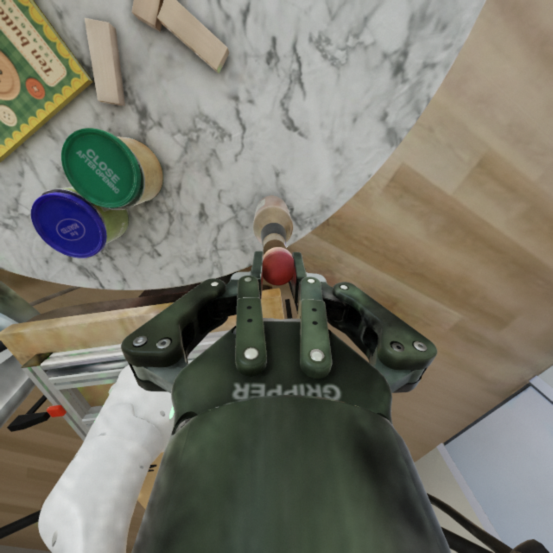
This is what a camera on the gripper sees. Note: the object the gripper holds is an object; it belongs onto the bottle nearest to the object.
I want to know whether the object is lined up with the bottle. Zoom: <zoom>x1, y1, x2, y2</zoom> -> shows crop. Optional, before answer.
<zoom>240, 190, 340, 290</zoom>
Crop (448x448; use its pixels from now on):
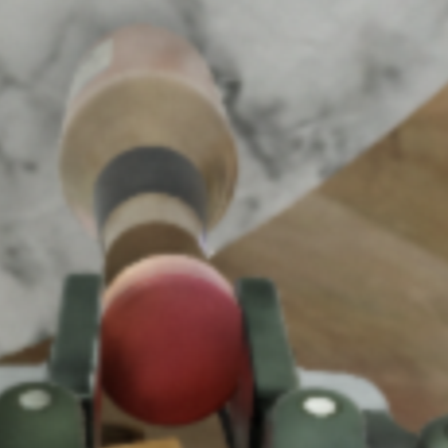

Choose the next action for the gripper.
Swing the object's tail end 9 deg further from the camera, pivoting on its leading end. Move the object 0.17 cm to the left and 0.25 cm further from the camera. Then push it straight on.

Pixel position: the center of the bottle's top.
(155, 270)

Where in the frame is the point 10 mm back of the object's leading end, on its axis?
(171, 340)

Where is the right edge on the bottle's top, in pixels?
(208, 266)

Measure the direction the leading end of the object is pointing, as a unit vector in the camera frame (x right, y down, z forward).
[-0.04, -0.30, 0.95]

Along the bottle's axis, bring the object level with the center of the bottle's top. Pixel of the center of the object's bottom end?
(162, 258)

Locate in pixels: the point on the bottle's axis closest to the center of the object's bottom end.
(160, 339)

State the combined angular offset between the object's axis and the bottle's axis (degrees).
9
